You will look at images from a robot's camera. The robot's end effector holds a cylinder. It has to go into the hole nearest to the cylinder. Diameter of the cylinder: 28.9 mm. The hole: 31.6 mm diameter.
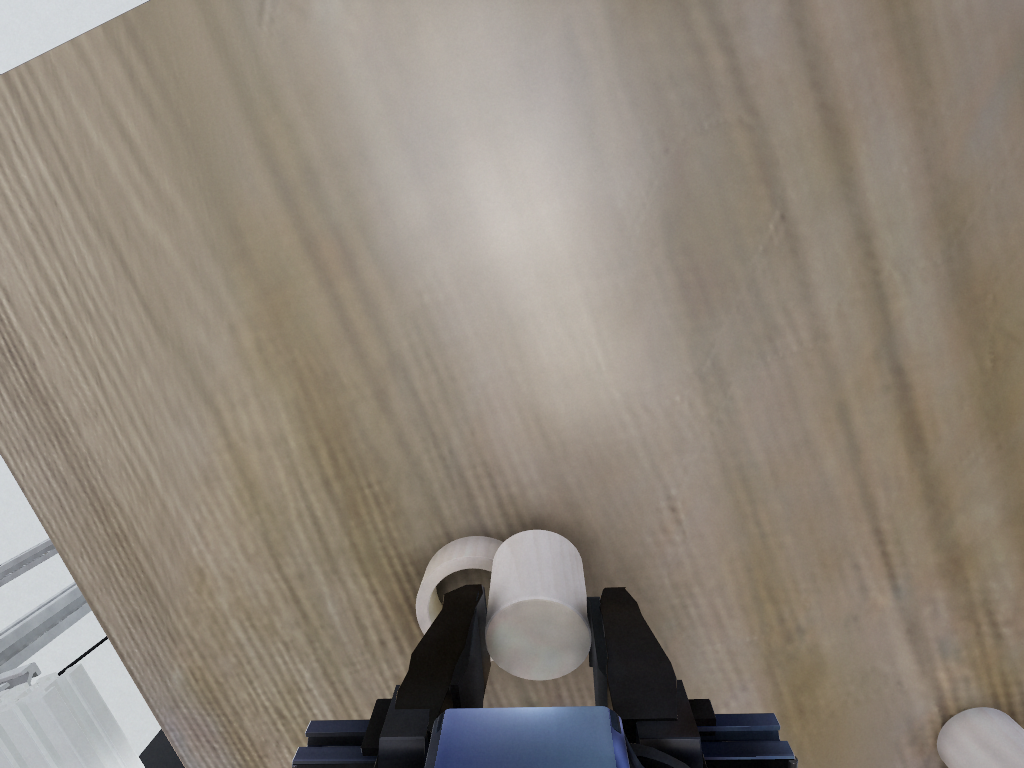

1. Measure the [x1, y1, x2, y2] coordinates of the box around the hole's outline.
[428, 569, 521, 652]
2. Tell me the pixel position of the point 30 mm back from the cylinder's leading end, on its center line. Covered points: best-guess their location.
x=537, y=641
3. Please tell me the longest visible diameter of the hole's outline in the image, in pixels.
94 px
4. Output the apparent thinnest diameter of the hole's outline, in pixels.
83 px
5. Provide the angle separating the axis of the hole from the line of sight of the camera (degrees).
35.4°
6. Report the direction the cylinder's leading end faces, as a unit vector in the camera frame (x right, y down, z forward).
[0.04, -0.33, 0.94]
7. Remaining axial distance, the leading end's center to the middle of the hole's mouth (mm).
5.9 mm
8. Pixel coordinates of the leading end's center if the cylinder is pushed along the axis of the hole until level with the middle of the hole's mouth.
x=537, y=558
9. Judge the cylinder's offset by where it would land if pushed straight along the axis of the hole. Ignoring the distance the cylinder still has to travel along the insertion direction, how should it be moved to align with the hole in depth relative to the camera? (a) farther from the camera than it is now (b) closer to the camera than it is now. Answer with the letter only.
a
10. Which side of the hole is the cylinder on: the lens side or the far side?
the lens side
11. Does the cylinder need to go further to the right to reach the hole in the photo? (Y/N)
N
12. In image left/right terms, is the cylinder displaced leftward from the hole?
No
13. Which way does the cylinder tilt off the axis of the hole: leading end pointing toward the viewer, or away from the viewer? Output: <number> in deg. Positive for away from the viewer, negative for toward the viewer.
-7.5
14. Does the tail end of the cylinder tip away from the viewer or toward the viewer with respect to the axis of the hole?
away
